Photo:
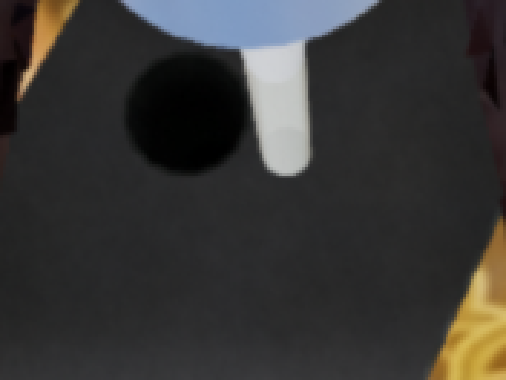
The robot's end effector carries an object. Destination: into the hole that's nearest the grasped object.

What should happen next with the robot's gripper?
Shift the object 10 mm to the left and 5 mm toward the top of the picture. Then slide it straight in.
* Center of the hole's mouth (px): (186, 112)
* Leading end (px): (286, 150)
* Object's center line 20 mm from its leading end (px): (278, 84)
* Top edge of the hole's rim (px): (188, 54)
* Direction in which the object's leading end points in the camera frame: [0.05, 0.43, 0.90]
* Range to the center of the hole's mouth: 13.5 cm
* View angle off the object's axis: 15°
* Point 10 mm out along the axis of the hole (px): (176, 83)
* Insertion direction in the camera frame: [0.04, 0.40, 0.91]
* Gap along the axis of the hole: 4 mm
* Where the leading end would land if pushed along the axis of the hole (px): (287, 159)
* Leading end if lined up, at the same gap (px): (183, 102)
